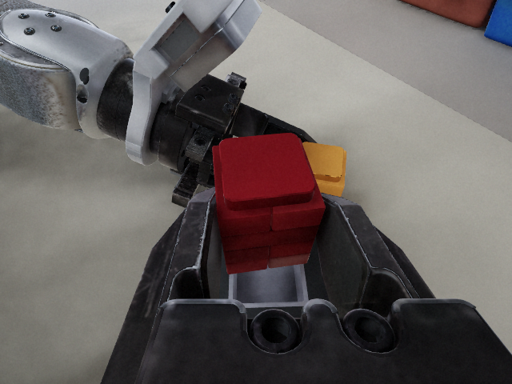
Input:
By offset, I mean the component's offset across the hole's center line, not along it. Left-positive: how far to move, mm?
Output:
-2.6 mm
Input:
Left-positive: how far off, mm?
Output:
2.6 mm
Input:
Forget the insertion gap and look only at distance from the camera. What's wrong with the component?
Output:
Too far from the camera.
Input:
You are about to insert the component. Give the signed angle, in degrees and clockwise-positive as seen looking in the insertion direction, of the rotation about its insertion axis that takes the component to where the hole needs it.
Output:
+7°
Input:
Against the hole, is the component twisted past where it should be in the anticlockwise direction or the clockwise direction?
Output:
anticlockwise
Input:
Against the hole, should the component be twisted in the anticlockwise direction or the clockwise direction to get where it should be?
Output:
clockwise
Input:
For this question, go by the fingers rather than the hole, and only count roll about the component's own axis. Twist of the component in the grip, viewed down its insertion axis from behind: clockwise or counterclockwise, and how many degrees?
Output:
Counterclockwise 8°
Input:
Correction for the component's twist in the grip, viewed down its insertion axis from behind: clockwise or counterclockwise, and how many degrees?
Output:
Clockwise 8°
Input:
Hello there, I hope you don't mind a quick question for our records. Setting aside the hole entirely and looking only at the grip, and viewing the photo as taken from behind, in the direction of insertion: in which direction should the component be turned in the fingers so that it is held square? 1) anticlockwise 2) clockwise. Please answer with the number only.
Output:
2
